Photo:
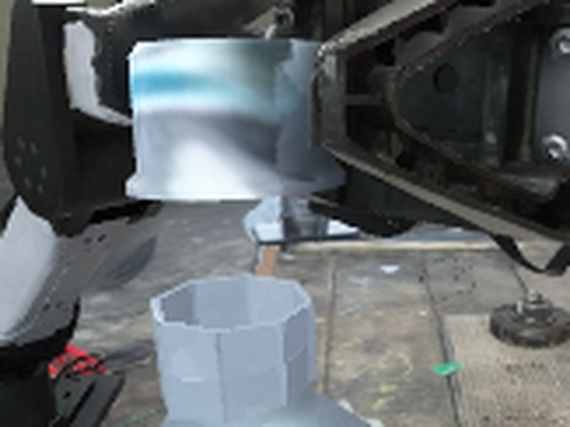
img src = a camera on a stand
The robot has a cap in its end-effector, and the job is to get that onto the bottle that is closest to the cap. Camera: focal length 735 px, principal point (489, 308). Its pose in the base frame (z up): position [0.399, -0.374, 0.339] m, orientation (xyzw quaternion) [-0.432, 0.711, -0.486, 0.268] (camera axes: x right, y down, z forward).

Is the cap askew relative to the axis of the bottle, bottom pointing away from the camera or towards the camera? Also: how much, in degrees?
Towards, 7.8 degrees
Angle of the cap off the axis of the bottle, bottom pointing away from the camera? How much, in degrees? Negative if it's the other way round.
-7.8
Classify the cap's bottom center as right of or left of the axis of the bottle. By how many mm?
Right, 3.2 mm
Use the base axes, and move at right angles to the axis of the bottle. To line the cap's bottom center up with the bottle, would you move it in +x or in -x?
+x
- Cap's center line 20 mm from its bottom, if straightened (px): (228, 55)
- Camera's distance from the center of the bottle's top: 14.1 cm
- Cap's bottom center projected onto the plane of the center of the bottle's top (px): (252, 316)
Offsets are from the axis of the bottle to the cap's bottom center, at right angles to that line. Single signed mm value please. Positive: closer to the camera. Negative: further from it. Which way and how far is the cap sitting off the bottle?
9.1
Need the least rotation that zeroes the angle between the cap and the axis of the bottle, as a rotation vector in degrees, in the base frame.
[0, -8, 0]
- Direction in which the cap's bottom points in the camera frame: [0.02, 0.96, 0.27]
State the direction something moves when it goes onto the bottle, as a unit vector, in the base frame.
[0.00, 0.00, -1.00]
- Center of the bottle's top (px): (231, 299)
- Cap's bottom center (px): (240, 186)
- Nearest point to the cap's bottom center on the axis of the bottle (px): (219, 175)
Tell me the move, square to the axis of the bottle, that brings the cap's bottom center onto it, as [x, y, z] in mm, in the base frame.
[9.5, 1.6, 0.0]
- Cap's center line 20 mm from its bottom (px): (225, 55)
